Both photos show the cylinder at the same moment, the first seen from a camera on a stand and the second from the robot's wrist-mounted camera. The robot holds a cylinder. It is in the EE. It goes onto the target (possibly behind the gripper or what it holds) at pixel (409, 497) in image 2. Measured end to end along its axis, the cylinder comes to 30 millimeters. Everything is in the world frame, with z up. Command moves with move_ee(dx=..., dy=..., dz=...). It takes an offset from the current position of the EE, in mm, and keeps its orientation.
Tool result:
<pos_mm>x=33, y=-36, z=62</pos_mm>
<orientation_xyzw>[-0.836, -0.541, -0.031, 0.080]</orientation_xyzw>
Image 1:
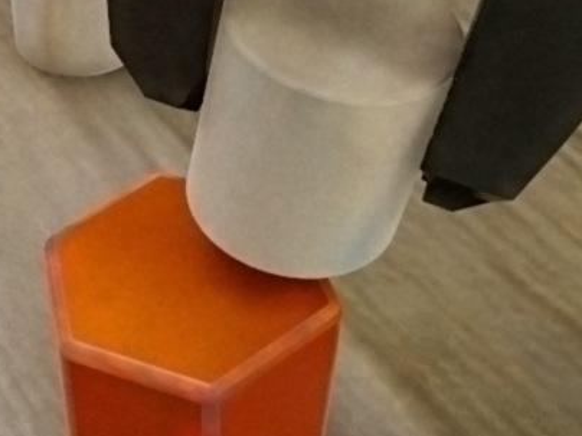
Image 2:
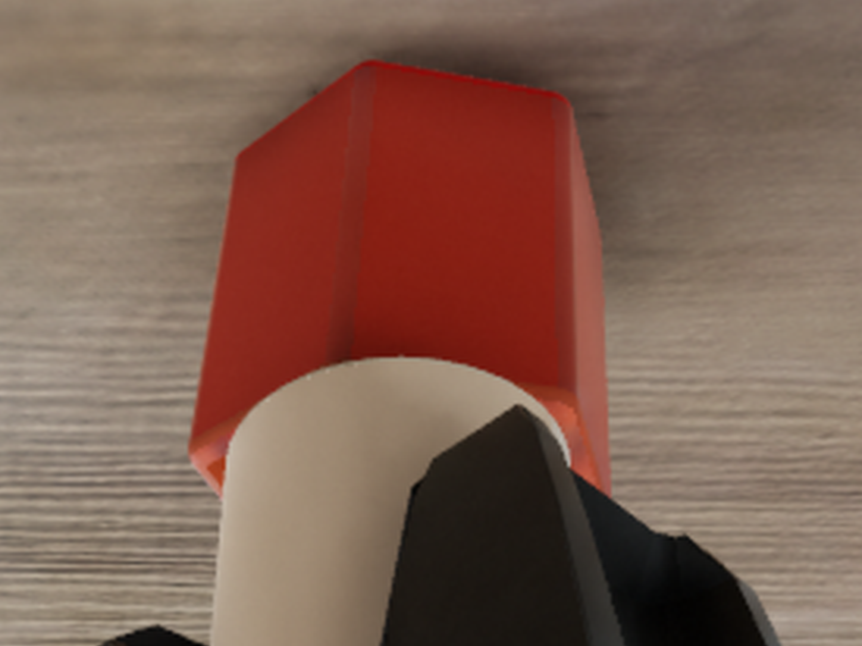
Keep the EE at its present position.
move_ee(dx=0, dy=0, dz=0)

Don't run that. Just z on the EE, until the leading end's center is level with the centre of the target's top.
move_ee(dx=0, dy=0, dz=-7)
